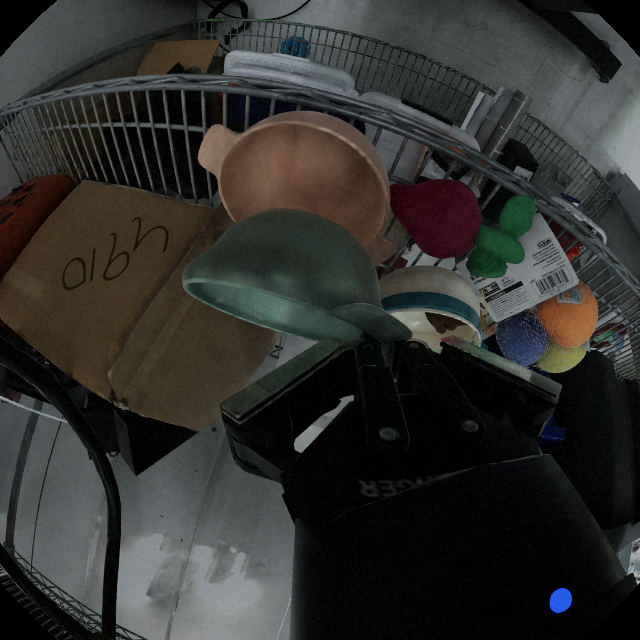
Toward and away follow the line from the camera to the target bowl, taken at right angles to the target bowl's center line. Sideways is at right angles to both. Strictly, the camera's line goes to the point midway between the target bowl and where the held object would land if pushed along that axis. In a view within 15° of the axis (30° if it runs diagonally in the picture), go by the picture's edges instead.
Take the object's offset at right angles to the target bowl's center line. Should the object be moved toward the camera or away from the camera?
toward the camera
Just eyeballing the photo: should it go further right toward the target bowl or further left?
It should go further left.
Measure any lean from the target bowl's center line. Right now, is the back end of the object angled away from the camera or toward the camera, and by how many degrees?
Away from the camera, 17 degrees
